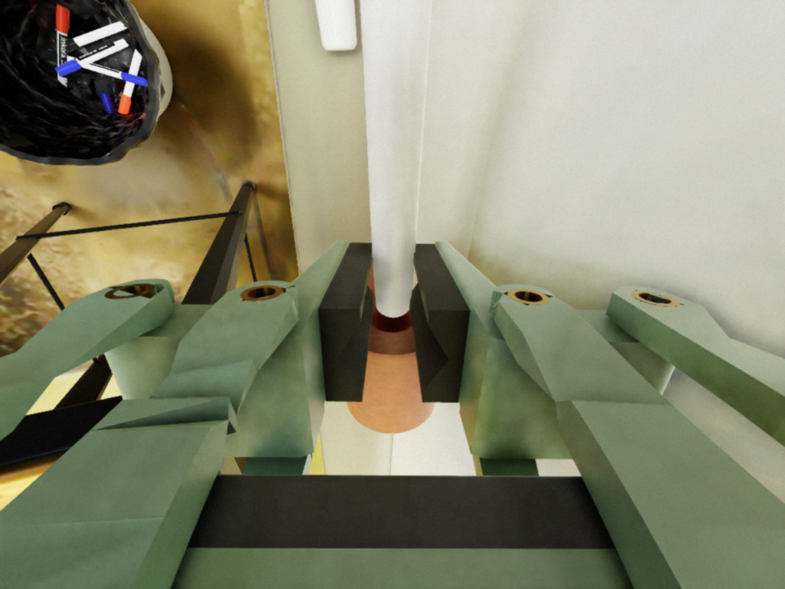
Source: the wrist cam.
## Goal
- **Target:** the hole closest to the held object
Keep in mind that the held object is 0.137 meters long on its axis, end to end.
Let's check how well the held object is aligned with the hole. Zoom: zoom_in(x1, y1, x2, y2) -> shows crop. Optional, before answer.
zoom_in(260, 160, 450, 350)
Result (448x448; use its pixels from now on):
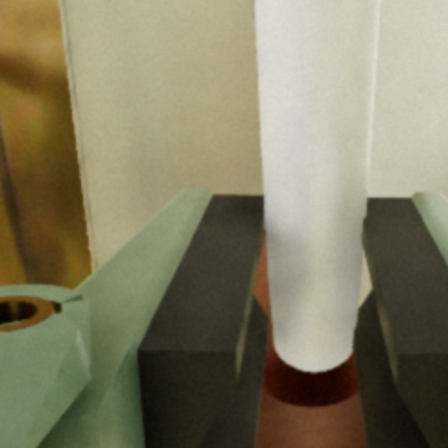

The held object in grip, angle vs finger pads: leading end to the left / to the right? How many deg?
right, 1.0°

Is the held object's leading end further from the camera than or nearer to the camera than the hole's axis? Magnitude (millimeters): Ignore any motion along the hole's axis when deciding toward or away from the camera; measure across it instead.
nearer, 0.2 mm

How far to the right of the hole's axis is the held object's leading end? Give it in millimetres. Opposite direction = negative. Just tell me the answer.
0.2

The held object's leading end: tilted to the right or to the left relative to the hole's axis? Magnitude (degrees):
right, 0.5°

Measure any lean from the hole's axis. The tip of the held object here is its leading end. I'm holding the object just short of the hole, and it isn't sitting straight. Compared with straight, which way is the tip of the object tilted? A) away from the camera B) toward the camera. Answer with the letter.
A

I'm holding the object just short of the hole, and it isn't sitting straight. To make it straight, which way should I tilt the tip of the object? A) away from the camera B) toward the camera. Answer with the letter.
B

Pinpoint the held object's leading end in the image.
(314, 347)

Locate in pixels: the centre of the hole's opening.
(312, 370)

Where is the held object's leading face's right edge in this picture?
(354, 348)

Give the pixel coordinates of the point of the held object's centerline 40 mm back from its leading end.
(316, 102)

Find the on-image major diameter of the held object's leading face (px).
79 px

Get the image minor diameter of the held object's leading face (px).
58 px

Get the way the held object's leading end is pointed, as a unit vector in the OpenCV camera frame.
[0.00, 0.71, 0.70]

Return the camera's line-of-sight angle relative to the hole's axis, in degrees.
52.5°

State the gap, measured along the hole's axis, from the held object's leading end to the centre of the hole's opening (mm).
4.5 mm

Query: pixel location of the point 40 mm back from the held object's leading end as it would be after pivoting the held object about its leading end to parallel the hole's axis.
(320, 76)

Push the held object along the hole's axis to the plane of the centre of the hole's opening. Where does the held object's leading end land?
(314, 371)

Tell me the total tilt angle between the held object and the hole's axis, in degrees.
11.1°
